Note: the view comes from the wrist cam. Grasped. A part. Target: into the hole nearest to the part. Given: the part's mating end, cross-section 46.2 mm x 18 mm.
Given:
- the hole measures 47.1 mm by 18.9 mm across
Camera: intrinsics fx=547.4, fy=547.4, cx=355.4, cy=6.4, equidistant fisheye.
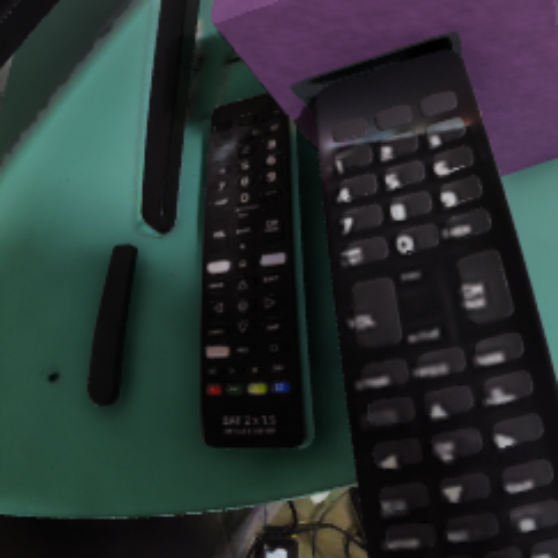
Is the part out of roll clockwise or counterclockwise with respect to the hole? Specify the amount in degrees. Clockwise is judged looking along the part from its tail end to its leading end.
1 degree clockwise
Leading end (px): (390, 81)
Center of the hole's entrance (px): (380, 78)
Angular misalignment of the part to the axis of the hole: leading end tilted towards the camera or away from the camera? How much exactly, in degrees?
0 degrees
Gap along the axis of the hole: 0.1 mm
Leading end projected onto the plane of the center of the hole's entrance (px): (390, 80)
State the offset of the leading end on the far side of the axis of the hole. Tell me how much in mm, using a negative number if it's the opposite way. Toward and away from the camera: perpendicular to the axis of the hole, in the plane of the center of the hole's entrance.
2.3
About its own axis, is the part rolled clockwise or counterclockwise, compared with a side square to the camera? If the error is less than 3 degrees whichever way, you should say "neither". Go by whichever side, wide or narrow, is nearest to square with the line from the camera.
Counterclockwise
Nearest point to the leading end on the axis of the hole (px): (380, 78)
